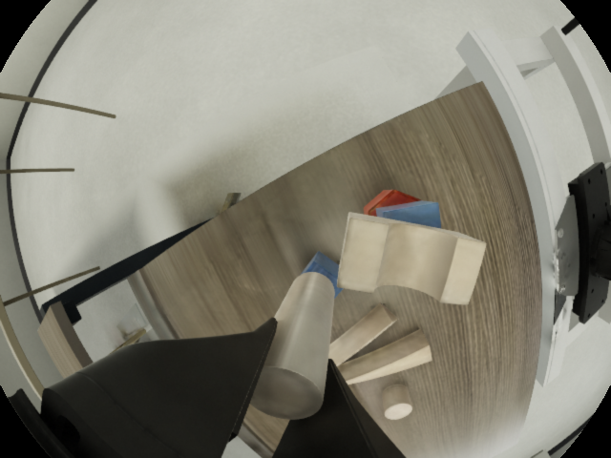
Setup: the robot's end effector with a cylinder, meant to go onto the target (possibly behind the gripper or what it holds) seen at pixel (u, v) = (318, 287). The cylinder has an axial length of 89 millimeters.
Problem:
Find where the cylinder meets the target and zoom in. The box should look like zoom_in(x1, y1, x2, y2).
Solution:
zoom_in(200, 230, 410, 440)
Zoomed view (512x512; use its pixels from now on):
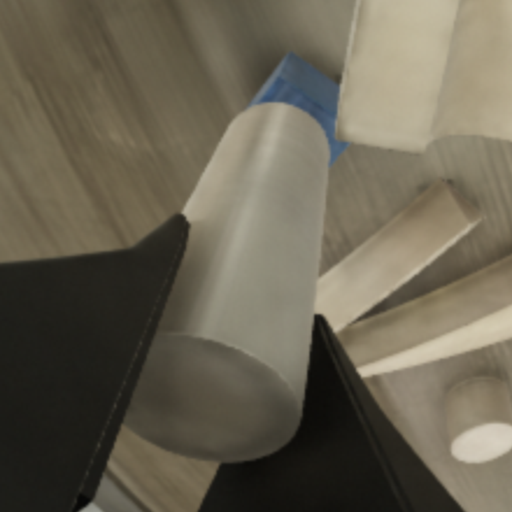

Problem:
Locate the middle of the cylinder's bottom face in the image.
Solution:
(275, 152)

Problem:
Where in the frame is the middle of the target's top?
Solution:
(290, 140)

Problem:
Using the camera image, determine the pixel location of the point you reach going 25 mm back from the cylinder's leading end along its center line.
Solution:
(262, 196)

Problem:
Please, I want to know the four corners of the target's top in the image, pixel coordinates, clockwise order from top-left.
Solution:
(278, 74), (360, 133), (301, 201), (223, 146)

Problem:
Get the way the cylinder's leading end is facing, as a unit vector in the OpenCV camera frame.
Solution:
[0.15, -0.16, 0.98]

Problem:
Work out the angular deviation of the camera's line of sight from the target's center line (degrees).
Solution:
24

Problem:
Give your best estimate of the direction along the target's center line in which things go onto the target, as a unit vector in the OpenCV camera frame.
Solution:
[0.16, -0.15, 0.97]

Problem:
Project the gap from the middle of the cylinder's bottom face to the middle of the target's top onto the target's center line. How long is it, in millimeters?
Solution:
13.9 mm

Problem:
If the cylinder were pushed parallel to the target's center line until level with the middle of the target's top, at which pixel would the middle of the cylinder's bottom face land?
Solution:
(282, 133)

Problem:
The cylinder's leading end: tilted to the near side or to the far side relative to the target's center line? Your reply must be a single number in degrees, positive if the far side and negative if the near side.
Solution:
0

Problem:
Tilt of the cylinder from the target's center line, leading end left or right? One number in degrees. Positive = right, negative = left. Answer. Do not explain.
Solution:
-1

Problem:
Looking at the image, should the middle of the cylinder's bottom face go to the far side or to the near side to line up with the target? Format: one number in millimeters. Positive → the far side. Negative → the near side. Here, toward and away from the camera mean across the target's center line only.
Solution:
1.5

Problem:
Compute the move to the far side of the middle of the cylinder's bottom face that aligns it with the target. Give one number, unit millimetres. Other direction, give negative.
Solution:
1.5

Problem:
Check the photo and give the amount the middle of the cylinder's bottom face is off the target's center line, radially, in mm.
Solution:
3.4
